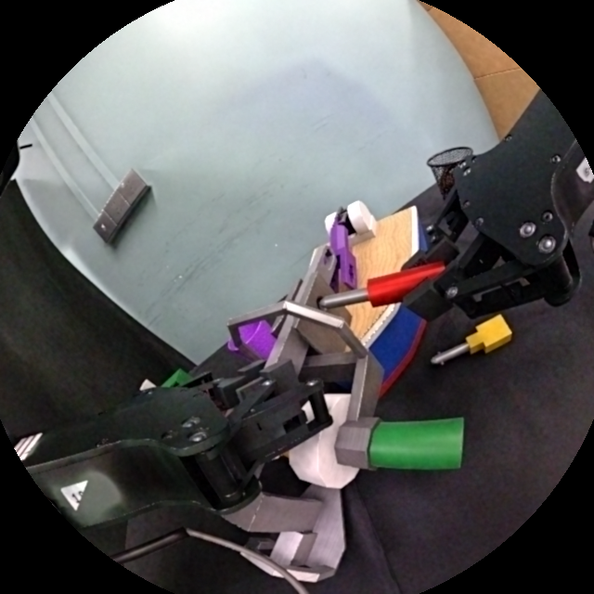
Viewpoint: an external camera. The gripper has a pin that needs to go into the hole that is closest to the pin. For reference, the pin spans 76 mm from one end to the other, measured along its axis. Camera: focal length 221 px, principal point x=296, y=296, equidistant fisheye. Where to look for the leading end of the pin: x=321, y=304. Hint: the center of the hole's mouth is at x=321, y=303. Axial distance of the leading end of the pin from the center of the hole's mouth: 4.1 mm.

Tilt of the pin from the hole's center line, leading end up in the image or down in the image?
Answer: up
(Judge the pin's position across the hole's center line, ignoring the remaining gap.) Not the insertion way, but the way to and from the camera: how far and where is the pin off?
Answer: 7 mm too close to the camera
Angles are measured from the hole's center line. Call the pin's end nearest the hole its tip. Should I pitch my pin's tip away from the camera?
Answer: Yes.
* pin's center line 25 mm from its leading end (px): x=358, y=296
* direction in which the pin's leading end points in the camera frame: [-0.79, 0.19, 0.58]
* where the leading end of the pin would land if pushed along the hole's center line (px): x=316, y=305
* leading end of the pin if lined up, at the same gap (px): x=326, y=302
